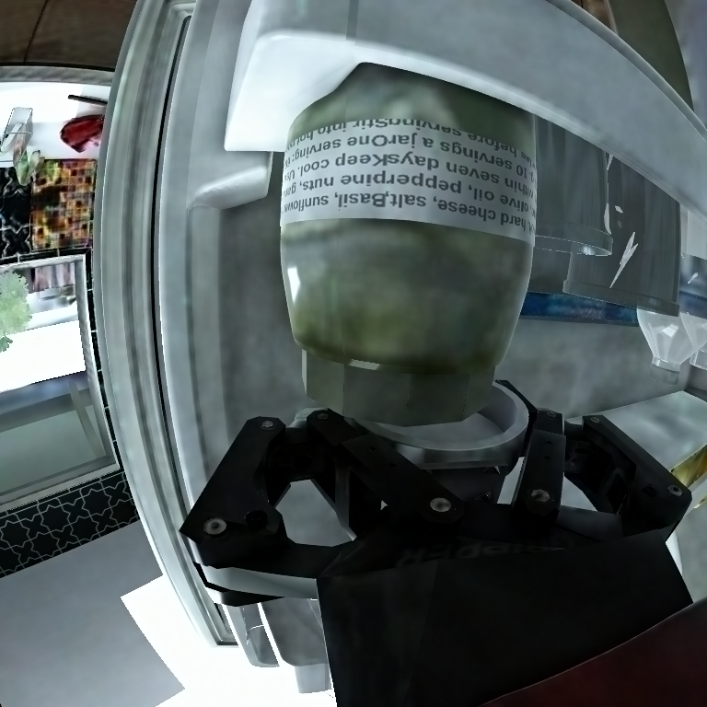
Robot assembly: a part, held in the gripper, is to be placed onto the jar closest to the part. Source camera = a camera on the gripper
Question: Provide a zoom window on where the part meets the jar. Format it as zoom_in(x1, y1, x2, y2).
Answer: zoom_in(260, 180, 650, 570)
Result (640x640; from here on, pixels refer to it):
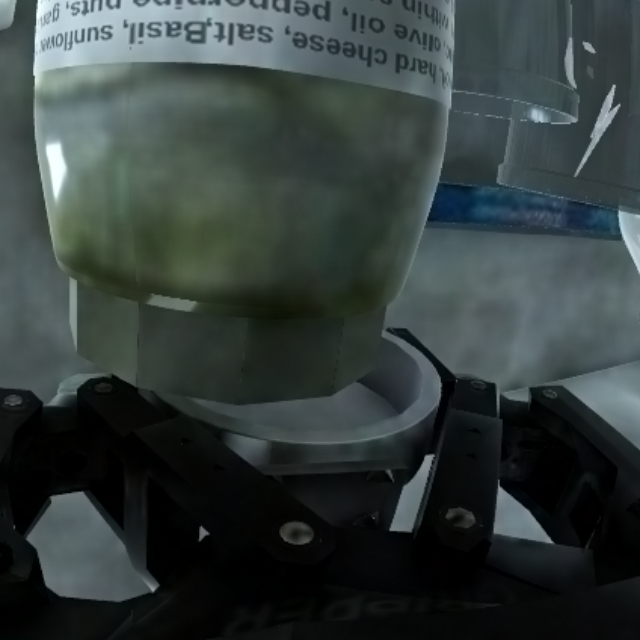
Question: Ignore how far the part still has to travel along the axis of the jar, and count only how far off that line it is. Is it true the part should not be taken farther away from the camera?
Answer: Yes
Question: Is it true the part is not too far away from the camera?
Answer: No
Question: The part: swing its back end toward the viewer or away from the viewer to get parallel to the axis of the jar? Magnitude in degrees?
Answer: 1° toward
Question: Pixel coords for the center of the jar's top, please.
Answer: (223, 332)
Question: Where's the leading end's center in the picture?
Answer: (289, 357)
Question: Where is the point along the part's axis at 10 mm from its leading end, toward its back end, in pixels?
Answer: (285, 394)
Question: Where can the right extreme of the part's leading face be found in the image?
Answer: (438, 370)
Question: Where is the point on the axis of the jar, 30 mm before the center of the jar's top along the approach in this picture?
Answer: (210, 447)
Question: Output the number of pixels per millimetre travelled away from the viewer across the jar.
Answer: 1.7
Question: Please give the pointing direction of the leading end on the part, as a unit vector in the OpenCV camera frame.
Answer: [0.03, -0.95, -0.30]
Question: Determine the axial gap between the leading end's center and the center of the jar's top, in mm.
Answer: 7.8
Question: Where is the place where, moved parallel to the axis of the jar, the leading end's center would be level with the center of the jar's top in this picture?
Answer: (294, 326)
